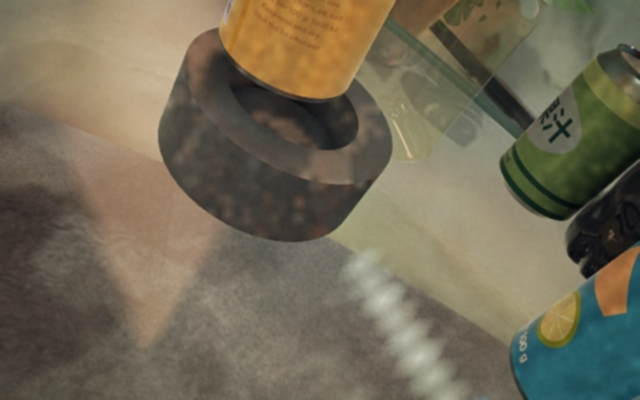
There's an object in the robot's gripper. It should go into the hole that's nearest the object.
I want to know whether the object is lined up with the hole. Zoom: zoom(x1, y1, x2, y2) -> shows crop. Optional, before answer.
zoom(170, 0, 440, 270)
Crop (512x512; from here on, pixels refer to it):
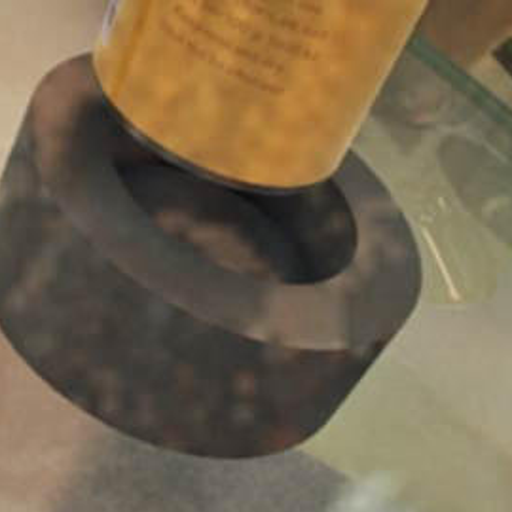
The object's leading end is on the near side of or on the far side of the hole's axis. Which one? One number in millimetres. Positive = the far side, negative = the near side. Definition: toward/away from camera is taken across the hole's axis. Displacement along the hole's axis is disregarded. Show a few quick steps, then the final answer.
Bottom at [218, 109], hole at [238, 185]
Gap along the axis ≈ 12.9 mm
Pushed straight in, it lands at [198, 148]
Its miss has a component of 11.8 px to the far side
Scale that way ≈ 2.01 px/mm
Offset = 11.8 / 2.01 = 5.9 mm
Answer: 5.9
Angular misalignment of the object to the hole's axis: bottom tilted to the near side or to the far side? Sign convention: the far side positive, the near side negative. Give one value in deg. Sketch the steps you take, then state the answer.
Bottom at [218, 109]
20 mm back along its center line: [248, 42]
If it were straight, that would be at [251, 45]
The difference has a component of 0.5 px to the far side
At about 1.8 px/mm, that's 0.5 / 1.8 = 0.3 mm
Its tail end leans asin(0.3 / 20) = 1° that way, so its bottom points to the near side
Answer: -1
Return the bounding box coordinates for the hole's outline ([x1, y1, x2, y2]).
[109, 96, 357, 284]
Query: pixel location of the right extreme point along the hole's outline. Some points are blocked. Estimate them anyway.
[356, 252]
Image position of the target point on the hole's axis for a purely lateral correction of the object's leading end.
[260, 147]
